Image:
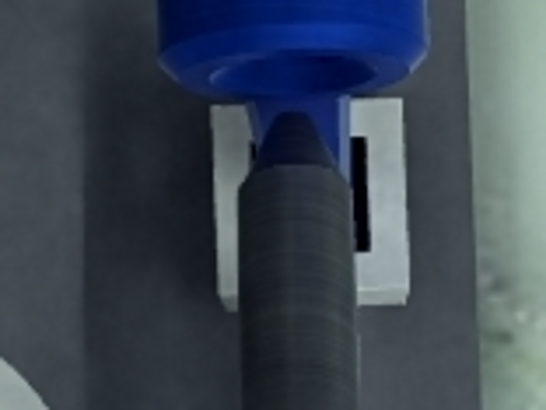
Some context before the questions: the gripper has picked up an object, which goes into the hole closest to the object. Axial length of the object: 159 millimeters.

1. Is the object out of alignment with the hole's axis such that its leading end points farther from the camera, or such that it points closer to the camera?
Farther

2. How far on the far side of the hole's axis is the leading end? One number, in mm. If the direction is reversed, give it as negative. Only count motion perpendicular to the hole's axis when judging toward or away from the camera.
2.5

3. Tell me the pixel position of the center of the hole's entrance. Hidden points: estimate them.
(294, 76)

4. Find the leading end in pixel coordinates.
(292, 120)

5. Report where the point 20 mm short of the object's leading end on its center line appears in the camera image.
(297, 287)

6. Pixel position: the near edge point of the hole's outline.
(293, 57)

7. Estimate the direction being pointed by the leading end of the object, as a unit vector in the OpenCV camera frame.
[-0.02, -0.92, 0.40]

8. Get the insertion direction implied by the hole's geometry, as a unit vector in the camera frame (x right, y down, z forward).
[-0.04, -1.00, 0.02]

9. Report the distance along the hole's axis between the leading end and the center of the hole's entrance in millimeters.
4.1 mm

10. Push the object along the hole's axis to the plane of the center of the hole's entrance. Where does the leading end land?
(290, 81)

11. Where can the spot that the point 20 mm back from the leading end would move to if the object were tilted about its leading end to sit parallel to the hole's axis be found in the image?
(299, 310)
